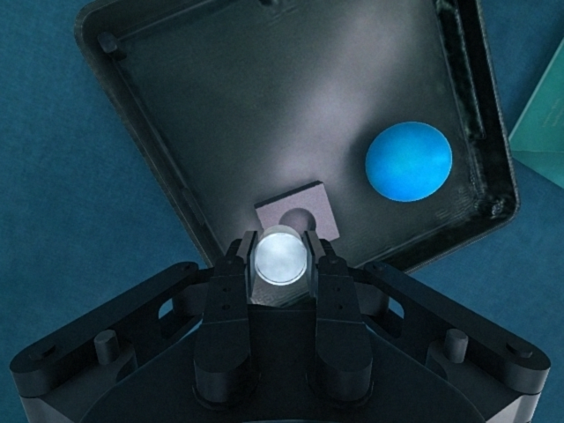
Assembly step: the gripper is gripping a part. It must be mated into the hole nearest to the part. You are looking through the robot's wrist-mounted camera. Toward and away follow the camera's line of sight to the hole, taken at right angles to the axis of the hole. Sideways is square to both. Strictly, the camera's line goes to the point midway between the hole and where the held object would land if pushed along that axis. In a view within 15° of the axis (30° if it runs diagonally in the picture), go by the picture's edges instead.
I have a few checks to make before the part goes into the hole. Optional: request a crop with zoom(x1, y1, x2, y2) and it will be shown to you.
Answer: zoom(180, 150, 340, 310)
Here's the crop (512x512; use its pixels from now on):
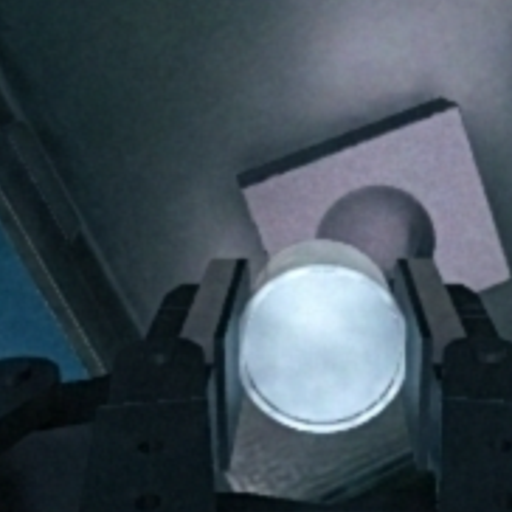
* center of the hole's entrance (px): (375, 245)
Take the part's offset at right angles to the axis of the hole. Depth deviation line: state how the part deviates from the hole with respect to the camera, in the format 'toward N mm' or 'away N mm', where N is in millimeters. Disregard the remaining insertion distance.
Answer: toward 19.0 mm
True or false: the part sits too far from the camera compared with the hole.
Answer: False
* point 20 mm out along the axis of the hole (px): (392, 267)
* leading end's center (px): (320, 307)
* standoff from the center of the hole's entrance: 64.5 mm
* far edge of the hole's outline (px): (404, 294)
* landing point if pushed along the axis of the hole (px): (284, 224)
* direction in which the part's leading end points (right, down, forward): [-0.02, -0.18, 0.98]
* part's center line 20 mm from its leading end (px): (322, 342)
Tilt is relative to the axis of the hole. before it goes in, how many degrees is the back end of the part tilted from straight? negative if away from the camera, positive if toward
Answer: +7°
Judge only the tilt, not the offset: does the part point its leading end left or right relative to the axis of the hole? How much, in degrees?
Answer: right, 6°
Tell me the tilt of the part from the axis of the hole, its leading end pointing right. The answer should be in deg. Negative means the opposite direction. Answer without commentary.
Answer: 6
